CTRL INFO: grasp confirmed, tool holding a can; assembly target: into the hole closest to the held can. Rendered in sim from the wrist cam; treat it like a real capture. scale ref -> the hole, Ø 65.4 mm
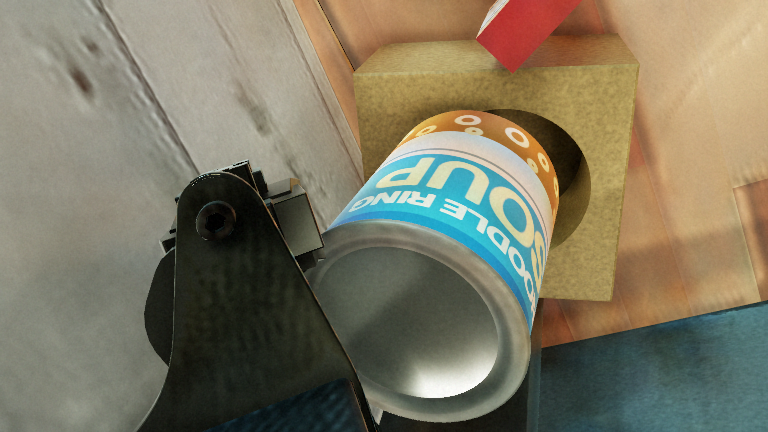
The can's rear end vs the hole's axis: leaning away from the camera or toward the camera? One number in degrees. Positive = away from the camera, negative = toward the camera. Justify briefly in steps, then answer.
Leading end at [470, 191]
50 mm back along its center line: [433, 265]
If it were straight, that would be at [456, 263]
The difference has a component of 7.1 px away from the camera
At about 2.79 px/mm, that's 7.1 / 2.79 = 2.5 mm
Its rear end leans asin(2.5 / 50) = 3° that way, so its leading end points toward the camera
Answer: 3

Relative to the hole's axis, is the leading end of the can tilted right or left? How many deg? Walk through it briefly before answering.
Leading end at [470, 191]
50 mm back along its center line: [433, 265]
If it were straight, that would be at [456, 263]
The difference has a component of 22.7 px left
At about 3.34 px/mm, that's 22.7 / 3.34 = 6.8 mm
Its rear end leans asin(6.8 / 50) = 8° that way, so its leading end points right
Answer: right, 8°

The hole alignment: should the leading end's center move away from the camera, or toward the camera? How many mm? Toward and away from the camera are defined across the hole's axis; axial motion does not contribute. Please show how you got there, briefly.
Leading end at [470, 191], hole at [501, 190]
Gap along the axis ≈ 10.2 mm
Pushed straight in, it lands at [472, 180]
Its miss has a component of 6.6 px toward the camera
Scale that way ≈ 2.34 px/mm
Offset = 6.6 / 2.34 = 2.8 mm
Answer: away, 2.8 mm

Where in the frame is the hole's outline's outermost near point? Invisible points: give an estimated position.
[514, 109]

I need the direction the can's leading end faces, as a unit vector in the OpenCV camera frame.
[0.35, -0.49, 0.80]

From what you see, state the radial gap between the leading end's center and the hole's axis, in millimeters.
11.9 mm
